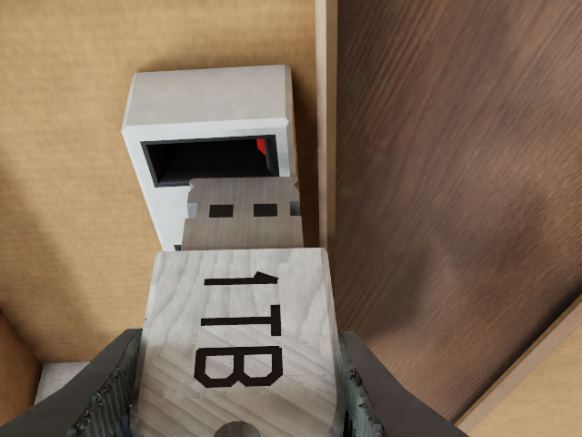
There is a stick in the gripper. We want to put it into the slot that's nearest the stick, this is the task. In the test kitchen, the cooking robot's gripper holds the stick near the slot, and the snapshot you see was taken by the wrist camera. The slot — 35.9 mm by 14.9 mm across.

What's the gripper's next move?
Tilt the stick's back end 11 degrees away from the camera, pivoting on its leading end. Roll it 4 degrees counterclockwise, as seen from its back end. Move the stick 11.0 mm left and 2.1 mm toward the camera. Then slide it straight in.

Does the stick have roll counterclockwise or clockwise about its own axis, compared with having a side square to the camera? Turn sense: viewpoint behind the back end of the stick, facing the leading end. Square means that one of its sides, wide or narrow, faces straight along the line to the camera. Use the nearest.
Counterclockwise
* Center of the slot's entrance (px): (212, 162)
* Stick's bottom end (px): (245, 191)
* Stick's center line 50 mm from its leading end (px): (242, 305)
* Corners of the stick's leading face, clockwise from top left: (191, 176), (297, 174), (296, 205), (194, 207)
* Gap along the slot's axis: 9.9 mm
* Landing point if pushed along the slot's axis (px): (245, 168)
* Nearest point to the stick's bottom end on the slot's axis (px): (210, 184)
